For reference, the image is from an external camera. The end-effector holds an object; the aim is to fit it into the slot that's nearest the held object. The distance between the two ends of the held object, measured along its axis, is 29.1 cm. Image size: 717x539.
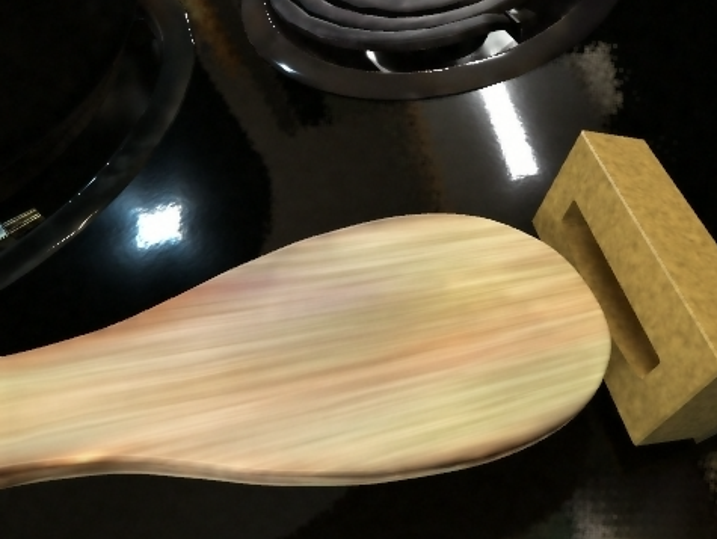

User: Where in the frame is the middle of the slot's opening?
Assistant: (602, 285)
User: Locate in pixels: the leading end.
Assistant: (588, 296)
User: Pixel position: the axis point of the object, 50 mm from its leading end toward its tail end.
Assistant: (384, 337)
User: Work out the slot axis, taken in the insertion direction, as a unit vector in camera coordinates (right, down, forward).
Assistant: [0.90, 0.01, 0.43]
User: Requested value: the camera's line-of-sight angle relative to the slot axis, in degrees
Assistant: 53°
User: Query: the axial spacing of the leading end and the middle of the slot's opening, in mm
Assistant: 7.5 mm
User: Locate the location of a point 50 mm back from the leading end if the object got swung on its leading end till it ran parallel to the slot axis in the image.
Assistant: (381, 296)
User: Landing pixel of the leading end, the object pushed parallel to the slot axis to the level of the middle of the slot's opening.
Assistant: (614, 296)
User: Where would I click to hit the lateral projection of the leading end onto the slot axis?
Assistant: (576, 285)
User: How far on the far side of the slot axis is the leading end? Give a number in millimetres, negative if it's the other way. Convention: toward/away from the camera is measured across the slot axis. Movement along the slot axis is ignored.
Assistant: -4.9
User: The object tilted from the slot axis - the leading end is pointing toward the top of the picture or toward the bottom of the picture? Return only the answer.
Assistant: Up
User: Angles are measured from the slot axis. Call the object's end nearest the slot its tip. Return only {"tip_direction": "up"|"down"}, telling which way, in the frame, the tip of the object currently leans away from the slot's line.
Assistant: {"tip_direction": "up"}
